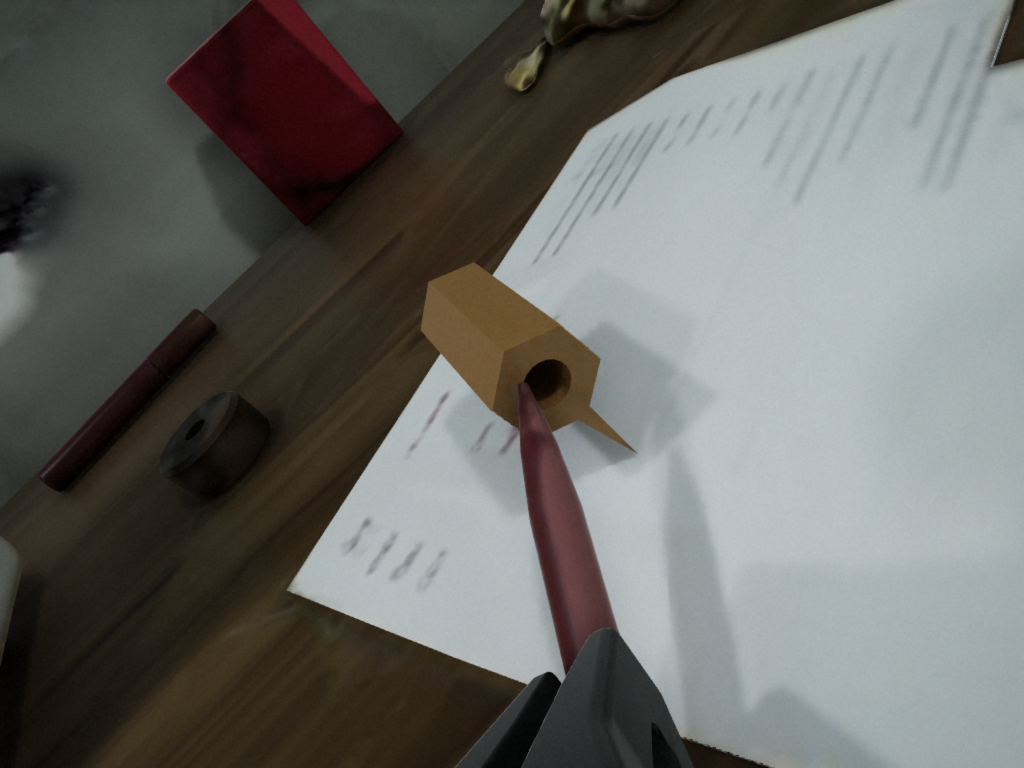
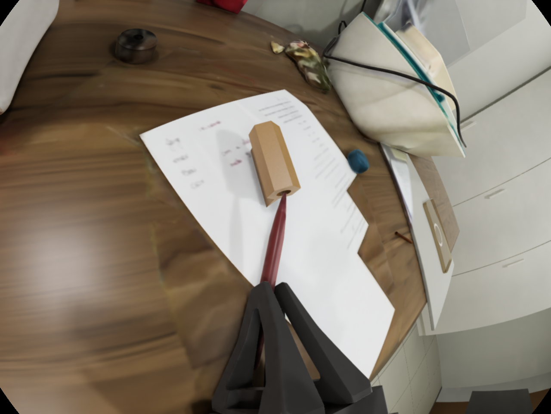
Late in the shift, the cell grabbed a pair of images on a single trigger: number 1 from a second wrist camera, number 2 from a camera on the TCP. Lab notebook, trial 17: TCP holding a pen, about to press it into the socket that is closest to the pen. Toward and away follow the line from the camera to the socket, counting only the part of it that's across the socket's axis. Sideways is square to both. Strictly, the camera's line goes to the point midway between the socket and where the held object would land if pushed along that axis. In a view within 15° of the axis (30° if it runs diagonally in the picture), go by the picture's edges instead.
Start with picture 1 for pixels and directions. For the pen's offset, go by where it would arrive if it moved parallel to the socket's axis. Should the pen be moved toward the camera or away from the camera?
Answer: away from the camera
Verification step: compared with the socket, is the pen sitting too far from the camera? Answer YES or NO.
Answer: NO
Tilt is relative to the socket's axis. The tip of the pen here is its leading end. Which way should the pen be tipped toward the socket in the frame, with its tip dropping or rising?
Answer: dropping
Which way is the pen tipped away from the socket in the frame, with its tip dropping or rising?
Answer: rising
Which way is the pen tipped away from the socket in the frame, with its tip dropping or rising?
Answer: rising
